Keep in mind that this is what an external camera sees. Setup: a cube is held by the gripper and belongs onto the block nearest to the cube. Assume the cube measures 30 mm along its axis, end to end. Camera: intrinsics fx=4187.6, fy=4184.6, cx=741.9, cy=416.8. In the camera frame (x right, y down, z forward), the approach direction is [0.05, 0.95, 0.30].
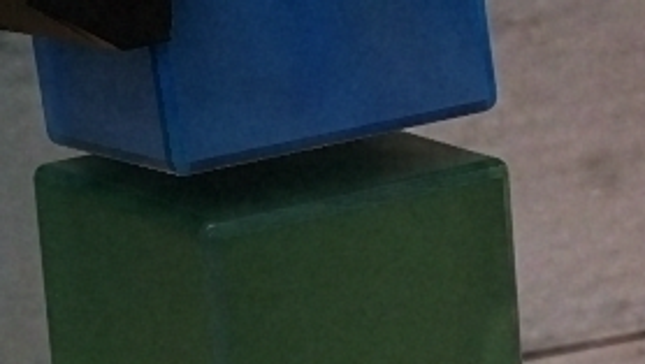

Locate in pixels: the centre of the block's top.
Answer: (268, 160)
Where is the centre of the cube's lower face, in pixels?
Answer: (270, 129)
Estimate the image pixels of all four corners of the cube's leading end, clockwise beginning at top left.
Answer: (44, 147), (357, 83), (505, 110), (174, 180)
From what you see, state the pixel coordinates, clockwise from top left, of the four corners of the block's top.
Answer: (24, 162), (324, 100), (515, 157), (205, 226)
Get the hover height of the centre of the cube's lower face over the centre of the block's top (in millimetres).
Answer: 2.6 mm
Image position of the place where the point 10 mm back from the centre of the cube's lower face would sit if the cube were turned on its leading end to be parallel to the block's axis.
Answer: (261, 10)
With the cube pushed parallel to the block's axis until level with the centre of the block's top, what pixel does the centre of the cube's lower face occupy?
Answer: (273, 160)
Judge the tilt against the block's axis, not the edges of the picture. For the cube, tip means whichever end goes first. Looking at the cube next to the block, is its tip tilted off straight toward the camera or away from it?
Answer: Its tip is tilted off toward the camera.
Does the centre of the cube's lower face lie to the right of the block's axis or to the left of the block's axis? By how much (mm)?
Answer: Right, 0.4 mm
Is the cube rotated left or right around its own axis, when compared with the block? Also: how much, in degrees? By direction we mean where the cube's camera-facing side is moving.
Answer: Left, 7°
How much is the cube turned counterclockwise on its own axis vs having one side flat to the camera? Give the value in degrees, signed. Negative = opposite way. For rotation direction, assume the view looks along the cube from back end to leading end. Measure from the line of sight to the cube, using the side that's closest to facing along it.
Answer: 22
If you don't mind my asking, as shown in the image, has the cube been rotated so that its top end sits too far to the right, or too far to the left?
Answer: Its top end sits 4° too far to the left.
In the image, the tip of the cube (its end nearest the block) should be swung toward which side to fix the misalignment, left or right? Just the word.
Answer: left
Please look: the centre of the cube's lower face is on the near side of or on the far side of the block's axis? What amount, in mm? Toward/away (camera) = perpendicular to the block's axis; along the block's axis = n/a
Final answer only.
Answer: Near side, 0.2 mm
